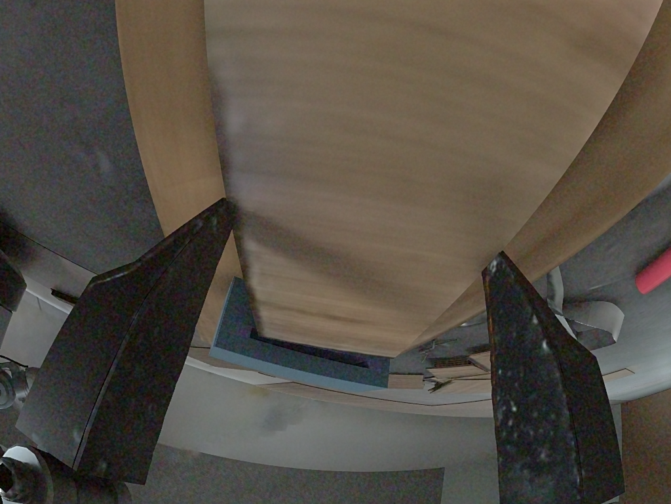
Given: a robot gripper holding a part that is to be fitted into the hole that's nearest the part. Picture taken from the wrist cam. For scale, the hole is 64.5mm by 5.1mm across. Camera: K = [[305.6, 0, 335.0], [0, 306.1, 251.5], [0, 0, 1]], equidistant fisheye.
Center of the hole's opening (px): (314, 350)
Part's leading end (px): (327, 346)
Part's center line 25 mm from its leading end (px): (335, 326)
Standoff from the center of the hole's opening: 13.7 mm
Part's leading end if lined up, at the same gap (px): (326, 346)

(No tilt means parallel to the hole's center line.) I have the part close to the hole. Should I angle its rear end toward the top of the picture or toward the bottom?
Bottom

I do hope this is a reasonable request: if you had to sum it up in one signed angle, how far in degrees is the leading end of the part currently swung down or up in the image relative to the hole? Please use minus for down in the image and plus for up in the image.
-13°

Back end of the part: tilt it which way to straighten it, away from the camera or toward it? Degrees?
Away from the camera, 14°

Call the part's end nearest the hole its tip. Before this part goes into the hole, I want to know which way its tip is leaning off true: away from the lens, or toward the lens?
Away from the lens

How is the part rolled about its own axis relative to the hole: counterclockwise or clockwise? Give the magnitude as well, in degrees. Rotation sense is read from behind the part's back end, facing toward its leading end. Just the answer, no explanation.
0°
